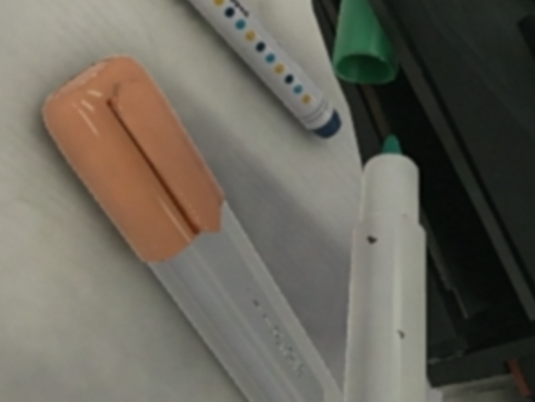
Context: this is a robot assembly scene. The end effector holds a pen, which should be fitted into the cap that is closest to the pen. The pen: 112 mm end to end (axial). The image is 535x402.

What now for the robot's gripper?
Swing the pen's back end 3° left and 7° away from the camera, pivoting on its leading end. Move the pen 6.3 mm left and 1.6 mm towards the camera. Then guide it straight in.

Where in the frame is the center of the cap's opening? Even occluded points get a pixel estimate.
(364, 69)

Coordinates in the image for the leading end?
(391, 136)

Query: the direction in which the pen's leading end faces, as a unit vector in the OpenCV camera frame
[0.01, -0.83, 0.56]

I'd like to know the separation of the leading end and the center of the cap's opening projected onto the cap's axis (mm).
12.3 mm

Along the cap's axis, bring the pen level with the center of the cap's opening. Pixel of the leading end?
(397, 77)

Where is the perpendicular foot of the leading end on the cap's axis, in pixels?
(356, 128)

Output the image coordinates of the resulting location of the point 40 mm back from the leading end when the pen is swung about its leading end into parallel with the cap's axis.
(368, 368)
